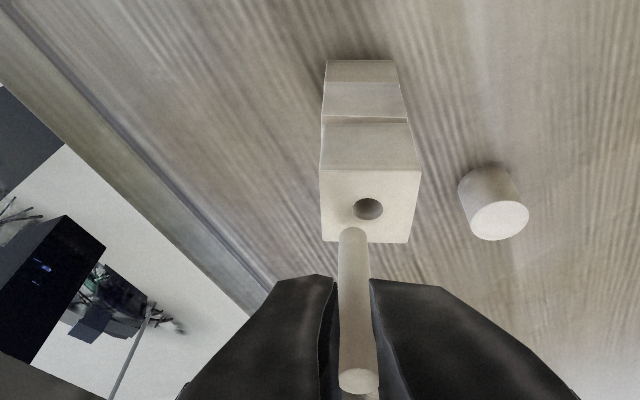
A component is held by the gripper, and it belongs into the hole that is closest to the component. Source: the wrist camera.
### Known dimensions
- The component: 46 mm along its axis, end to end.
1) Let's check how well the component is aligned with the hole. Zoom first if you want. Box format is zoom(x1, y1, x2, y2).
zoom(220, 160, 420, 360)
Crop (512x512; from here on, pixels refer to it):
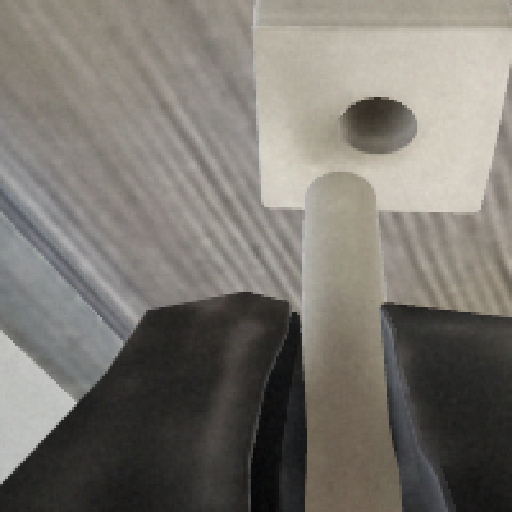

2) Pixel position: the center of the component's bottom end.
(340, 198)

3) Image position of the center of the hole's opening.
(378, 127)

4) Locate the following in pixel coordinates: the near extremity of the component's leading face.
(338, 168)

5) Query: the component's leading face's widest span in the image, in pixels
72 px

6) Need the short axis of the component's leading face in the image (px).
58 px

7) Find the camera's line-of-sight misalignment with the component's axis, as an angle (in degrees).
37°

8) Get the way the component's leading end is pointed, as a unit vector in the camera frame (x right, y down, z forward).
[0.06, -0.51, 0.86]

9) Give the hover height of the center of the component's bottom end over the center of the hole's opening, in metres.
0.0066 m

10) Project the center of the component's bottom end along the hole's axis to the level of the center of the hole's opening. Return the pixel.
(339, 158)

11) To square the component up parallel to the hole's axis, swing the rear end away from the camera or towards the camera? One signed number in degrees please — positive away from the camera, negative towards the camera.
11

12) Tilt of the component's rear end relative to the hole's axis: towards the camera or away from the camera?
Towards

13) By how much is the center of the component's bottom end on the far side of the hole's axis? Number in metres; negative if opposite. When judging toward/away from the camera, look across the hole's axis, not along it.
0.0052

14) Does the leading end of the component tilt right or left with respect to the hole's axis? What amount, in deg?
Left, 1°

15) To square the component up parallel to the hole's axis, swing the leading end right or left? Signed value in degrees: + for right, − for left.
1

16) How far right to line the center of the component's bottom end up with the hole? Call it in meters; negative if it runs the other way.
0.0049

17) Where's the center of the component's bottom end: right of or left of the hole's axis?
Left
